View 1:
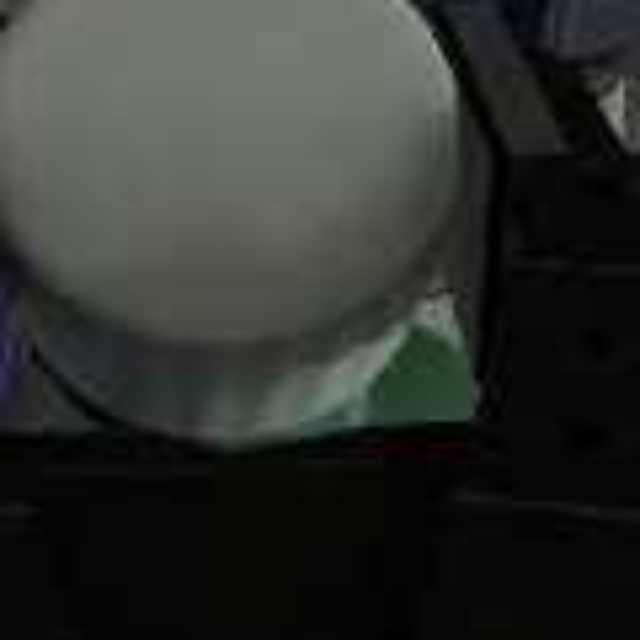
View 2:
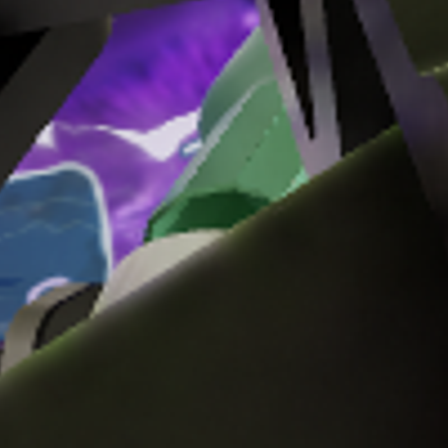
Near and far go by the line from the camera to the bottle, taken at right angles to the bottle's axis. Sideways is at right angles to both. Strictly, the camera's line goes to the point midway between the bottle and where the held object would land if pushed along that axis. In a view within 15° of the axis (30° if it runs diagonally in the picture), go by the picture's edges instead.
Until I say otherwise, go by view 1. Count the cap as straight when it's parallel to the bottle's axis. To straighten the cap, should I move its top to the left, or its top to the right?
Top to the left

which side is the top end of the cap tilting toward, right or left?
right

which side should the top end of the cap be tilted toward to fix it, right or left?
left

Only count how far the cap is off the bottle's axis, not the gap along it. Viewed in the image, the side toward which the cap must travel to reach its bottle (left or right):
Left

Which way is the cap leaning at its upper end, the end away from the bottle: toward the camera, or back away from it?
Toward the camera

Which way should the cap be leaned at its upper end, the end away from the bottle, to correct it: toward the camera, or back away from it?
Back away from it

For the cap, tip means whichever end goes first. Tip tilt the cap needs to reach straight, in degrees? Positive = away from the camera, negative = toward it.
-13°
